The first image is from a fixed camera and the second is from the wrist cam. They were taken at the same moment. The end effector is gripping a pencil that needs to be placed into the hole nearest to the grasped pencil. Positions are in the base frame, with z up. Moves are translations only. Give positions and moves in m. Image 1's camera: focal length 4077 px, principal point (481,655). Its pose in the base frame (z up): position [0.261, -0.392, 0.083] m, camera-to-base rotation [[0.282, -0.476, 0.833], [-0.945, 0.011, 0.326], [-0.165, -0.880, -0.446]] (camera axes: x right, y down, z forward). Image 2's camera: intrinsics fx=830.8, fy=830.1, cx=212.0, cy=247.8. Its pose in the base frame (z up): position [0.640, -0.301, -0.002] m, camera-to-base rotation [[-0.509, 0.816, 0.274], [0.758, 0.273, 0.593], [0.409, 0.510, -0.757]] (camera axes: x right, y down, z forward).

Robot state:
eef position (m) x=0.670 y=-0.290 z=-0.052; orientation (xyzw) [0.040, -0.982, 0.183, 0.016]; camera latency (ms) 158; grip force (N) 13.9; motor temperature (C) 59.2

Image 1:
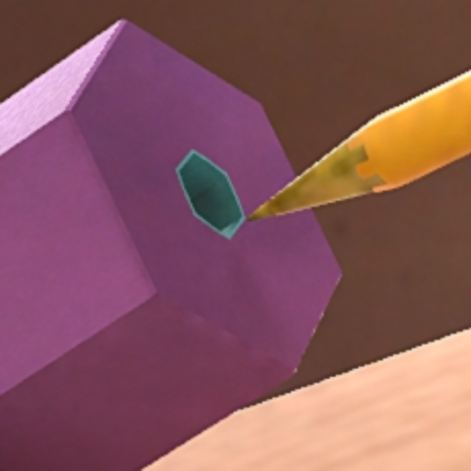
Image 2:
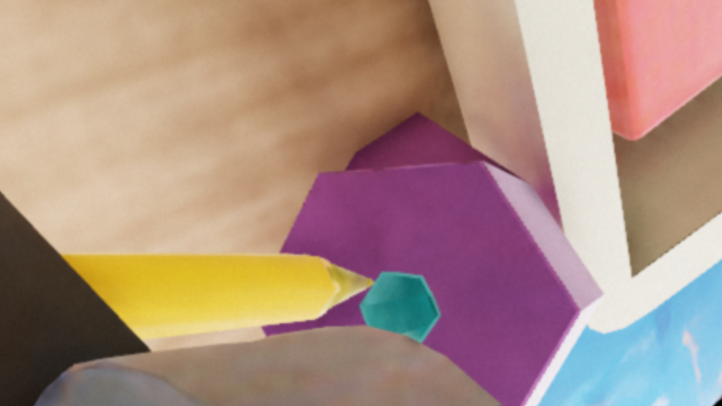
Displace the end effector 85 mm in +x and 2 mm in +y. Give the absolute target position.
x=0.755 y=-0.288 z=-0.052
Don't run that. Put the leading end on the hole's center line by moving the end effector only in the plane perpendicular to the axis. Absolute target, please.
x=0.672 y=-0.288 z=-0.048
